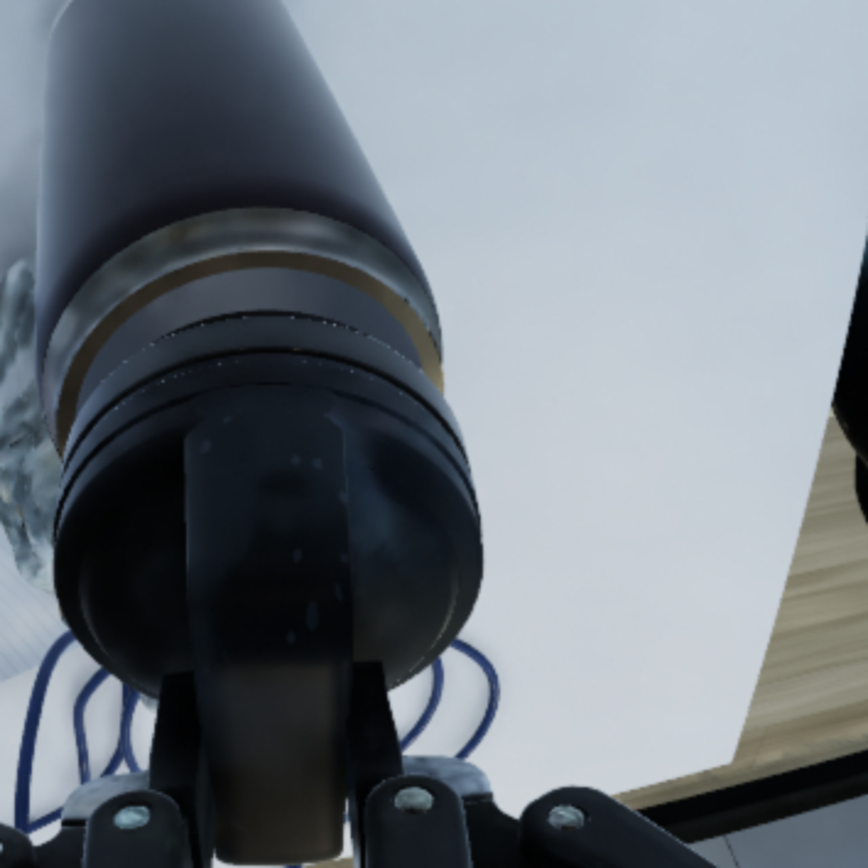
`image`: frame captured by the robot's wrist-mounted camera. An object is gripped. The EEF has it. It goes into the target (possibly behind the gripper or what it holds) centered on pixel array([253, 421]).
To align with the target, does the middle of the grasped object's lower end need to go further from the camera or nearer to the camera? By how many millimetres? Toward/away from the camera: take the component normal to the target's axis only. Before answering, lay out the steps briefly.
Leading end at (264, 459), target at (253, 421)
Gap along the axis ≈ 6.0 mm
Pushed straight in, it lands at (260, 440)
Its miss has a component of 20.6 px further from the camera
Scale that way ≈ 3.88 px/mm
Offset = 20.6 / 3.88 = 5.3 mm
So: 5.3 mm nearer
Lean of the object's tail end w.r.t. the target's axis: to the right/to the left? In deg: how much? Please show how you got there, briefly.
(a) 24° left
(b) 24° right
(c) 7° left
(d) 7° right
Leading end at (264, 459)
50 mm back along its center line: (271, 653)
If it were straight, that would be at (309, 652)
The difference has a component of 37.2 px to the left
At about 6.03 px/mm, that's 37.2 / 6.03 = 6.2 mm
Its tail end leans asin(6.2 / 50) = 7° that way, so its leading end points to the right
So: c
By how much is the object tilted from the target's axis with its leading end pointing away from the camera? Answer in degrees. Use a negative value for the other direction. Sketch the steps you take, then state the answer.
If it were straight, the object would be seen about 41° from end-on
It's seen about 40° from end-on
Its tail end leans 41 - 40 = 1° nearer to the camera, so its leading end points further from the camera
So: 1
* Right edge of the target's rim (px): (426, 382)
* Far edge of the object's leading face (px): (292, 581)
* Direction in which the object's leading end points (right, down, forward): [-0.05, -0.70, 0.72]
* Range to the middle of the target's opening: 22.9 cm
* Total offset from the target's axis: 5.3 mm
